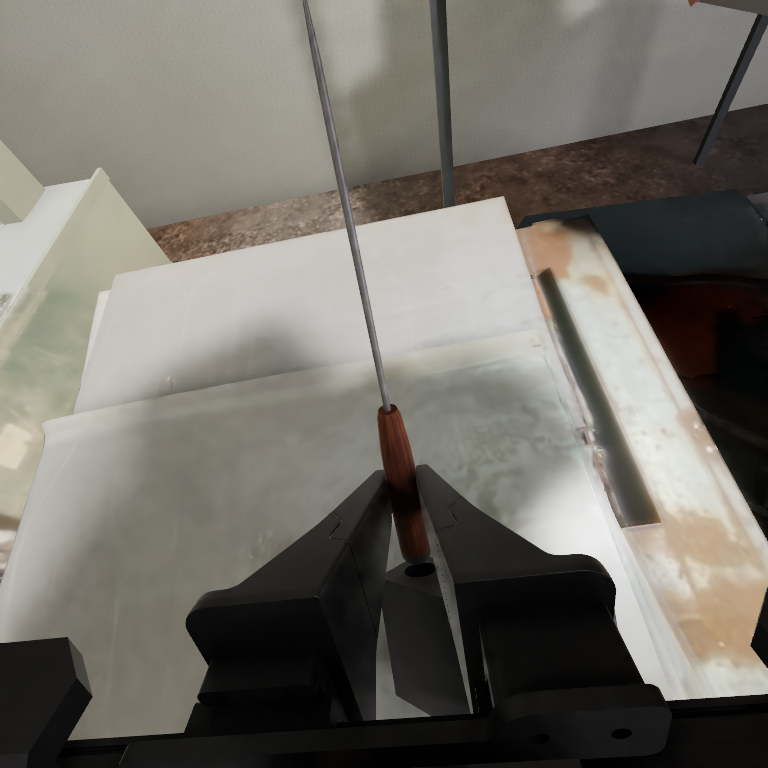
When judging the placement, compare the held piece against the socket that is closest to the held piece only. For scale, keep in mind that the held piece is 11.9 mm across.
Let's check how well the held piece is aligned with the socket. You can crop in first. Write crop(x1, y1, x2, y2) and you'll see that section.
crop(340, 440, 500, 600)
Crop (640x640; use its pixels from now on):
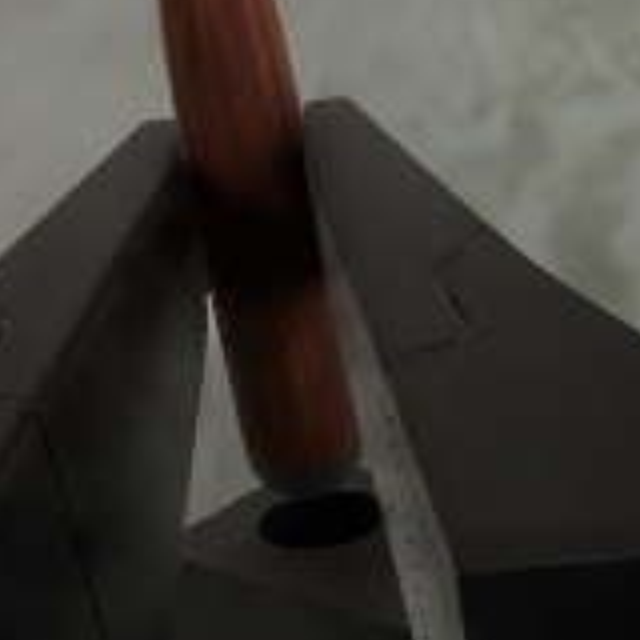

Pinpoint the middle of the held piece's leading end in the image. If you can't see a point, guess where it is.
(307, 455)

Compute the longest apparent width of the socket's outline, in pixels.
131 px

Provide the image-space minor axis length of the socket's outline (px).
56 px

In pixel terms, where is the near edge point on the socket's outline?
(326, 547)

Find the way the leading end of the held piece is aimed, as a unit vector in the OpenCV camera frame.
[0.17, 0.85, 0.51]

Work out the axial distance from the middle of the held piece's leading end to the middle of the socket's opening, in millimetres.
5.6 mm

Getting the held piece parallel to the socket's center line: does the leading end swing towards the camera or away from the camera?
towards

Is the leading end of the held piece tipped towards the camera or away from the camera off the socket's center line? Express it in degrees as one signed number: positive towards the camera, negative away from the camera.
-32

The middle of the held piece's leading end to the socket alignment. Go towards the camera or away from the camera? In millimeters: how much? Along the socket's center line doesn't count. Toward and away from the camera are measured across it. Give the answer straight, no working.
towards, 1.5 mm

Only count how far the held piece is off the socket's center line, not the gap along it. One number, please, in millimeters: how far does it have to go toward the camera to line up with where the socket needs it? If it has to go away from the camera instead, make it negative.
+1.5 mm
